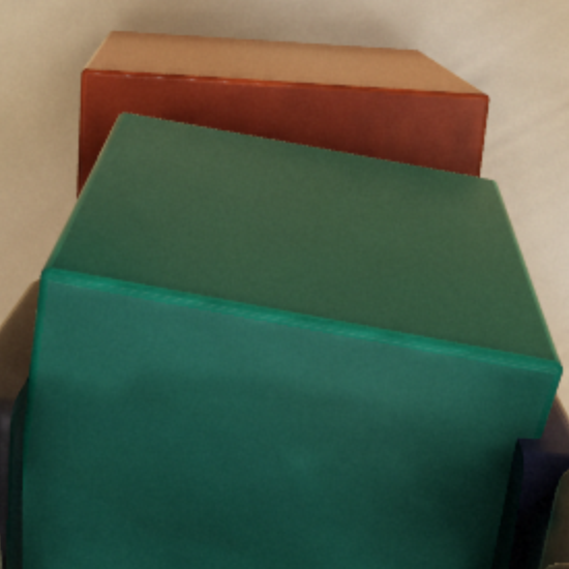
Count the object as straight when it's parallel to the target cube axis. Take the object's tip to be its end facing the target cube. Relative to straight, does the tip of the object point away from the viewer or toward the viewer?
toward
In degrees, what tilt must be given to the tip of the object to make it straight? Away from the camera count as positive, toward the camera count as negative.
+7°
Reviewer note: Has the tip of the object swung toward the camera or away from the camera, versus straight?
The tip has swung 7° toward the camera.
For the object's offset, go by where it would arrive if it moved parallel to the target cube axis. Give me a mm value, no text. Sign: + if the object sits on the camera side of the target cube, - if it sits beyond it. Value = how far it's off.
-3
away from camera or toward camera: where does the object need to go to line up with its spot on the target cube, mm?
toward camera, 3 mm
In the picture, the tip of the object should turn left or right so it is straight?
left
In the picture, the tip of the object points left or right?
right
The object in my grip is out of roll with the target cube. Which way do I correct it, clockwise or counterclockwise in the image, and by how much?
Counterclockwise, by 6°.
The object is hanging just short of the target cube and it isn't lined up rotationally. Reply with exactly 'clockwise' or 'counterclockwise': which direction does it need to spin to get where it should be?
counterclockwise
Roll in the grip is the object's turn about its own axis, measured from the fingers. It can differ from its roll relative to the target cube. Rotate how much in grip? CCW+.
+6°
